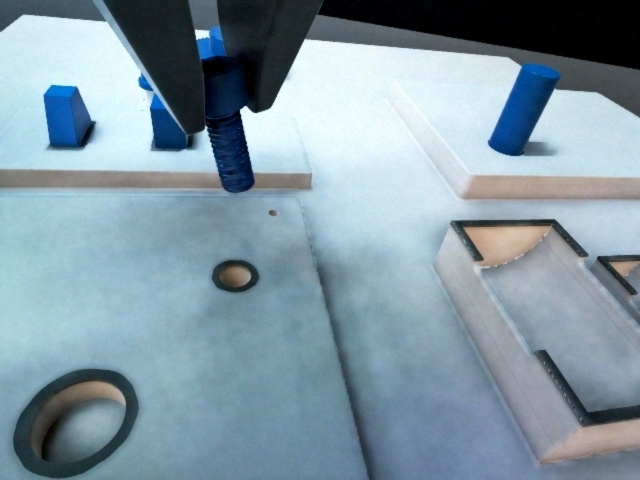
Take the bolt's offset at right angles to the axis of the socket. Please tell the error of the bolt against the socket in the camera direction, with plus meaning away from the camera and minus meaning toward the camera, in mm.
+2.7 mm
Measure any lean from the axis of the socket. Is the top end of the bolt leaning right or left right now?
Left
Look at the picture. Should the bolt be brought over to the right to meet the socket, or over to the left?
left
